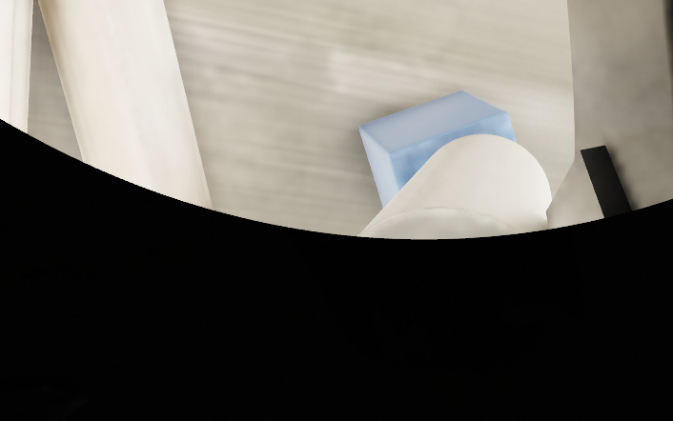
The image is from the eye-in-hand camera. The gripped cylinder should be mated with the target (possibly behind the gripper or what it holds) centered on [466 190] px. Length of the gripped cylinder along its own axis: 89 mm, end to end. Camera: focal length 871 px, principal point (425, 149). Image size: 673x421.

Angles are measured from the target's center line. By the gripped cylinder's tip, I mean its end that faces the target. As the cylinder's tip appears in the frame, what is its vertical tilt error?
Tip tilted down
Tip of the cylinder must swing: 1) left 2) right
1
